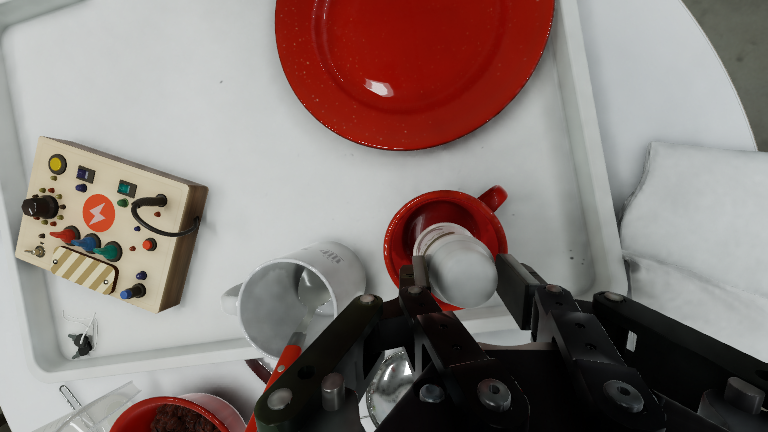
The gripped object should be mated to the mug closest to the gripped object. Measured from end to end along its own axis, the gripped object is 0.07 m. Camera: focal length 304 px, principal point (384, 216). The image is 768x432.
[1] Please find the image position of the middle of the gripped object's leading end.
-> (445, 254)
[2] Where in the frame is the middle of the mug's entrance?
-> (443, 251)
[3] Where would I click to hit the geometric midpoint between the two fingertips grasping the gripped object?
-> (459, 271)
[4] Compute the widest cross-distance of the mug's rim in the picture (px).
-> 113 px
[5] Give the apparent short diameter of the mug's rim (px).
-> 109 px
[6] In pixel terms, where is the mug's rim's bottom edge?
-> (443, 306)
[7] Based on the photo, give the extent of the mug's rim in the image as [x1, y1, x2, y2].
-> [389, 196, 501, 306]
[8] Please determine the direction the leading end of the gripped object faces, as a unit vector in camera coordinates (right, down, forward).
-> [0.05, -0.04, 1.00]
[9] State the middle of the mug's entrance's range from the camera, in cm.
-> 23.2 cm
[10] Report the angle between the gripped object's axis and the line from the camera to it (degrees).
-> 13°
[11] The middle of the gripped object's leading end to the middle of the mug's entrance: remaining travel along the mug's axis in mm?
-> Hard to tell when looking along the axis: probably 3 to 27 mm. A side view would help.
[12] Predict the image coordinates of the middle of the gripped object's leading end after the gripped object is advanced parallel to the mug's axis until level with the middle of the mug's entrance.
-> (444, 251)
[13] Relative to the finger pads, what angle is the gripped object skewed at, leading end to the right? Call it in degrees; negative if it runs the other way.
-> 0
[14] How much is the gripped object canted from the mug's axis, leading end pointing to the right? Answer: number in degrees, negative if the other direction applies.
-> -6
